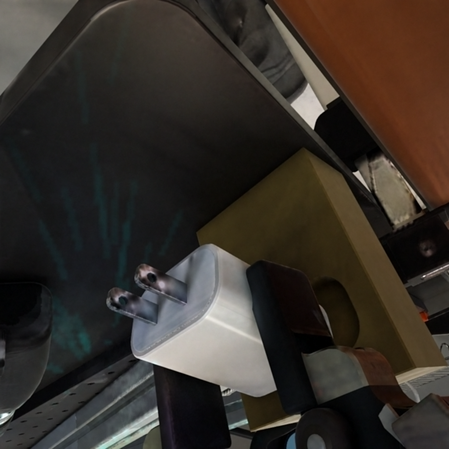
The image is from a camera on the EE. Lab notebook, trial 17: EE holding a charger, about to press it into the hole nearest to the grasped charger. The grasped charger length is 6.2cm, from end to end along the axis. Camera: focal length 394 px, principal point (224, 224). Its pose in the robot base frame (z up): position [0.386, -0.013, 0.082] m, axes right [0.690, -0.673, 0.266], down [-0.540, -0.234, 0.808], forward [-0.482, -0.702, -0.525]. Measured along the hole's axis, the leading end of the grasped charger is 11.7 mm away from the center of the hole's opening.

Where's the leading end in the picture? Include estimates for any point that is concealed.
(284, 350)
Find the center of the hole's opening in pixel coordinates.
(301, 327)
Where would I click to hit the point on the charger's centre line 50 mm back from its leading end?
(162, 296)
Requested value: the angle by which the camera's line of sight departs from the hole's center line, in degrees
32°
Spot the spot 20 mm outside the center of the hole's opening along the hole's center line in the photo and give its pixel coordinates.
(268, 324)
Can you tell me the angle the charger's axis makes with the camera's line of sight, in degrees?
44°
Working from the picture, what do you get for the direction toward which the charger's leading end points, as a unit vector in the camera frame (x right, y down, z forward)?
[0.73, 0.45, 0.51]
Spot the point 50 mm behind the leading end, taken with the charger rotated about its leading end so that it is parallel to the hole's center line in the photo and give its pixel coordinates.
(167, 347)
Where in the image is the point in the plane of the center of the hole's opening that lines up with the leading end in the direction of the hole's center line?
(302, 350)
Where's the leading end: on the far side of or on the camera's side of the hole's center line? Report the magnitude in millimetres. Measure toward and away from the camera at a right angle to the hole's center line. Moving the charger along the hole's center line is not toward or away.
Camera's side, 0.8 mm
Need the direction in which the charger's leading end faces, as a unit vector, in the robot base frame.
[0.01, -0.96, 0.29]
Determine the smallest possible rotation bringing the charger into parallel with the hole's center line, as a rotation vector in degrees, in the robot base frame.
[17, 0, -1]
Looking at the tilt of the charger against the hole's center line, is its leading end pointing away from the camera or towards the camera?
Towards
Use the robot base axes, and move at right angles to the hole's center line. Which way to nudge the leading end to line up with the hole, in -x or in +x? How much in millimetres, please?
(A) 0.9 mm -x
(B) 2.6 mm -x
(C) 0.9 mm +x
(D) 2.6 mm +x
D
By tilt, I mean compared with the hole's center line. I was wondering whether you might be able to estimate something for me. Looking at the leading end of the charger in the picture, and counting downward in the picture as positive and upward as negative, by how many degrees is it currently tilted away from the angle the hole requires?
+15°
